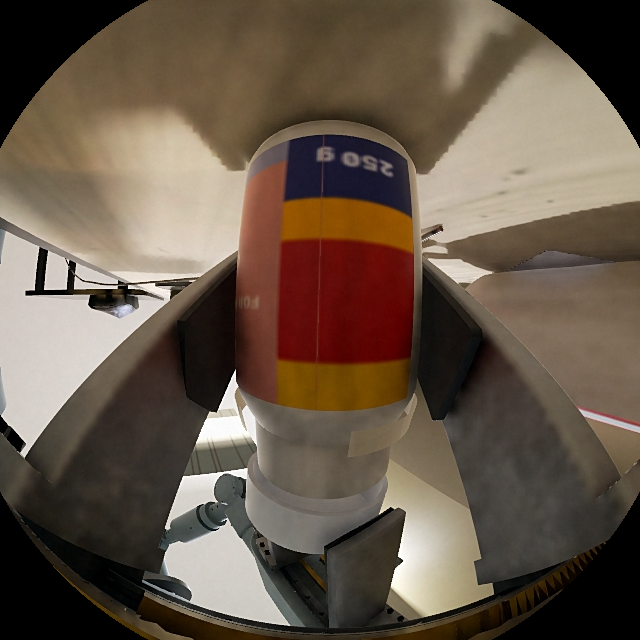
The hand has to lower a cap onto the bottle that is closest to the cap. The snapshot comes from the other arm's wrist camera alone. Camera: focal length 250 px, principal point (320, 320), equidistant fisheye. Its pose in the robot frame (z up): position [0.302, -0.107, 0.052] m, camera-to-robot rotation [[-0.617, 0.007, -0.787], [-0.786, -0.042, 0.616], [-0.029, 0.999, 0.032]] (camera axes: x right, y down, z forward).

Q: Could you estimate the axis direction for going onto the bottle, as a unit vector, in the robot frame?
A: [0.00, 0.00, -1.00]
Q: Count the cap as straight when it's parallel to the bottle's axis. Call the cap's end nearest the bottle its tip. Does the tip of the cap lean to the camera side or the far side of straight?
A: It leans to the far side, by 4.7°.
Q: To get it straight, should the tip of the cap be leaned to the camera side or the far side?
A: Lean it 4.7° to the camera side.
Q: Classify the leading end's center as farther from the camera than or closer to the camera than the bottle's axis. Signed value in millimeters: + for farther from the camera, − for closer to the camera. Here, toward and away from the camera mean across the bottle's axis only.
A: 0.7
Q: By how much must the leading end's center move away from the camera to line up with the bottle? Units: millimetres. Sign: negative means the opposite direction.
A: -0.7
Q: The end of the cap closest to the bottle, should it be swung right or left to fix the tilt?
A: It should be swung left.
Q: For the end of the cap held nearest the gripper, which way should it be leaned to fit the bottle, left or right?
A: right
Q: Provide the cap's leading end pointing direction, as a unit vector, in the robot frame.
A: [-0.14, -0.05, -0.99]
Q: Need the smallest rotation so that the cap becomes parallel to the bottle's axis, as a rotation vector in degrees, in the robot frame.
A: [3, -8, 0]
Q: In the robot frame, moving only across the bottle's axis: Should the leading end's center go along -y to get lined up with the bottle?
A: yes
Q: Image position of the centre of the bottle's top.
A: (323, 457)
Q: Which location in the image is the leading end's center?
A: (318, 471)
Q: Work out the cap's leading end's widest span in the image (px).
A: 142
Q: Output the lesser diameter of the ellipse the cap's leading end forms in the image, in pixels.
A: 72
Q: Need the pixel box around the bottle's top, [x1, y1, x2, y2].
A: [257, 429, 388, 499]
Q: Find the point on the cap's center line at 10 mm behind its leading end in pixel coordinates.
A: (314, 491)
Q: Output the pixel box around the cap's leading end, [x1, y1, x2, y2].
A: [247, 441, 387, 516]
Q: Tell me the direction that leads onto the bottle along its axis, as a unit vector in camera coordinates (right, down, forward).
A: [0.03, -1.00, -0.03]
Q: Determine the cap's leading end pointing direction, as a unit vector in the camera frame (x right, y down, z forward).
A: [0.15, -0.99, 0.05]
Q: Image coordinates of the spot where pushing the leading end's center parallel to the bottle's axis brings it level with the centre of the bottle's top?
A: (319, 456)
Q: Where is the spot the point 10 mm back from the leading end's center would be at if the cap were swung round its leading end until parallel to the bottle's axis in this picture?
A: (317, 490)
